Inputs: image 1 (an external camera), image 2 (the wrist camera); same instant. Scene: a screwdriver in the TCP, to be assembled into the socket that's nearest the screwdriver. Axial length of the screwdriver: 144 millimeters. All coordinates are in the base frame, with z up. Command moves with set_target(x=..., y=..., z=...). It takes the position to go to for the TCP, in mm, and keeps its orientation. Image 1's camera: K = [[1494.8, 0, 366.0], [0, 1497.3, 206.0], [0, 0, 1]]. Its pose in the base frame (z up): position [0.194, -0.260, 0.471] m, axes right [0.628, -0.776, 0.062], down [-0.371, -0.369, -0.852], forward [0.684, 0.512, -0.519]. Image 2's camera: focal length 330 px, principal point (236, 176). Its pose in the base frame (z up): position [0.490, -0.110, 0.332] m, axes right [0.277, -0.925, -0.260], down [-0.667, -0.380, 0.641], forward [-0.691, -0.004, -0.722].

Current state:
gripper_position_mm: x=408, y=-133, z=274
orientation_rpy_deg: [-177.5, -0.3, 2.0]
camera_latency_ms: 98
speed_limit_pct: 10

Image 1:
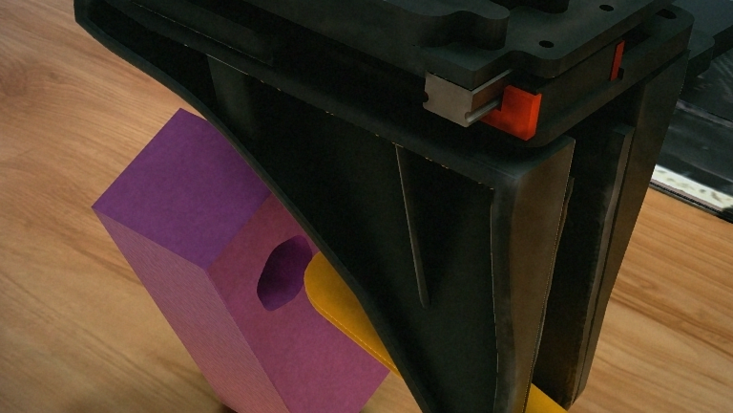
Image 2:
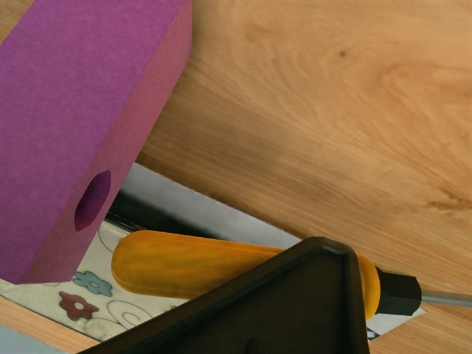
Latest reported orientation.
[-177.5, -0.3, 2.0]
